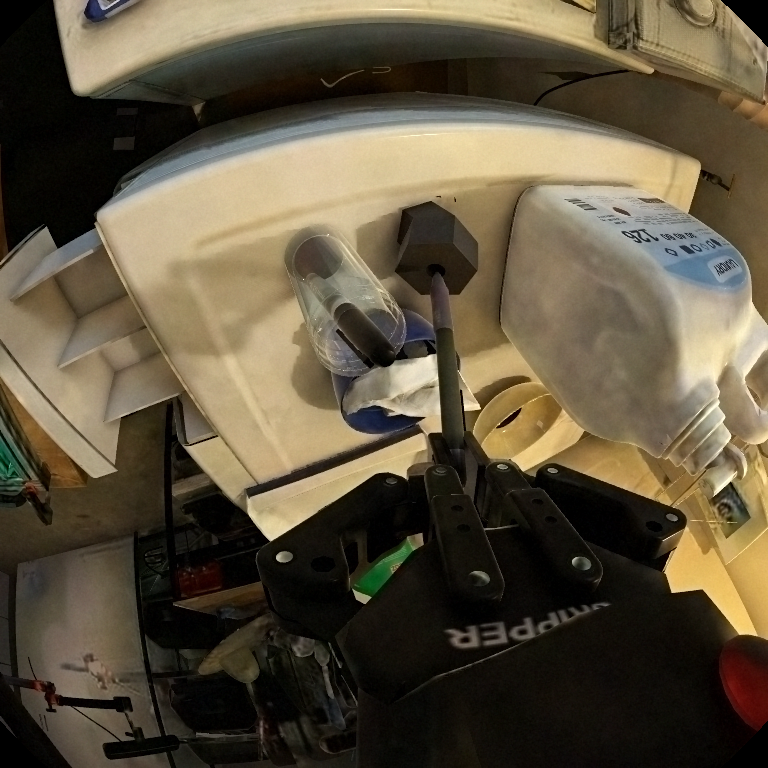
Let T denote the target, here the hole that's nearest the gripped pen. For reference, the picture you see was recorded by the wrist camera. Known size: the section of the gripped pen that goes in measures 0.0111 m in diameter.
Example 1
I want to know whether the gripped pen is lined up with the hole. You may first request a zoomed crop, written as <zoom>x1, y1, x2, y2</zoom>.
<zoom>380, 230, 480, 330</zoom>
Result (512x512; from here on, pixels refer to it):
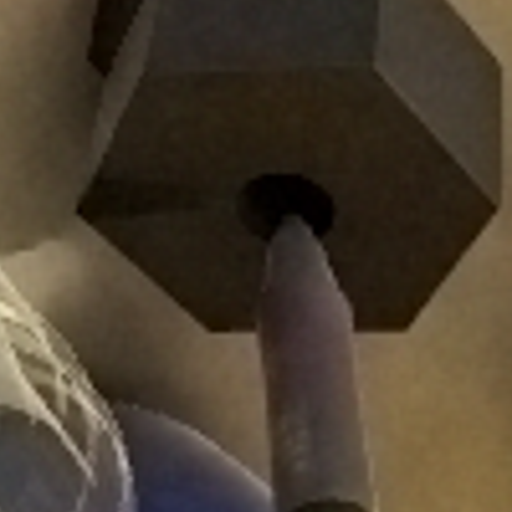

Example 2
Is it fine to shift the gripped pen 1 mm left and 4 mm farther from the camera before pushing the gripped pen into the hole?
Not yet. Tilt the gripped pen's back end 9.5° left and 3.1° farther from the camera, pivoting on its leading end. Then make that move, and push it straight in.
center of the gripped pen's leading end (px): [290, 220]
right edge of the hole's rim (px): [335, 216]
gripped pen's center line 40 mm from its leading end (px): [321, 470]
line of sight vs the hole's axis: 44.7°
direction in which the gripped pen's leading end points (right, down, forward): [0.01, -0.87, 0.49]

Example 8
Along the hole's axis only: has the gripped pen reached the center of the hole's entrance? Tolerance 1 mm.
no
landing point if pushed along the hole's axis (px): [294, 188]
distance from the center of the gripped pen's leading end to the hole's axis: 4 mm
